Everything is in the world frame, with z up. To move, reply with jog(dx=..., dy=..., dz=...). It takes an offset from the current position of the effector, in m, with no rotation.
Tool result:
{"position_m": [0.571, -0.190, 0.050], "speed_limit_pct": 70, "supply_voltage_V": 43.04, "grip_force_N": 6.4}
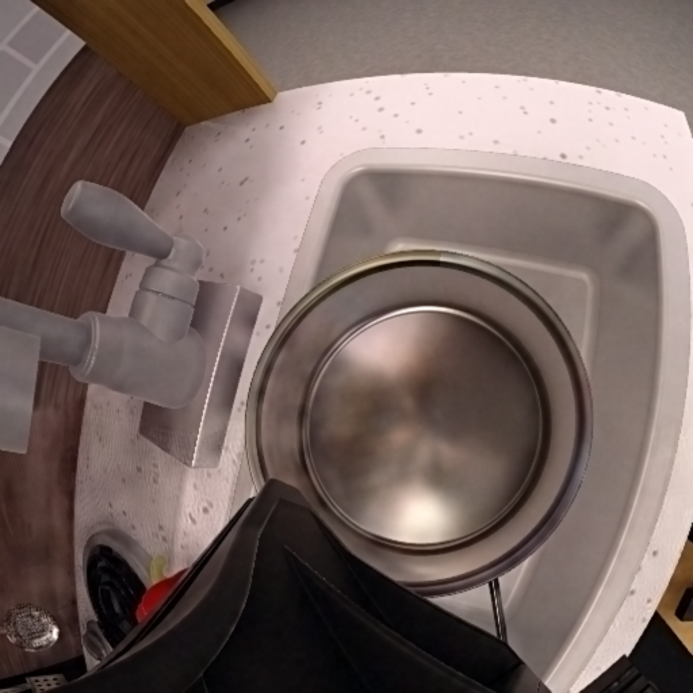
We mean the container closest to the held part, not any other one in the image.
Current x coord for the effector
0.571 m
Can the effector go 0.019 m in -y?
jog(dx=0.000, dy=-0.019, dz=0.000)
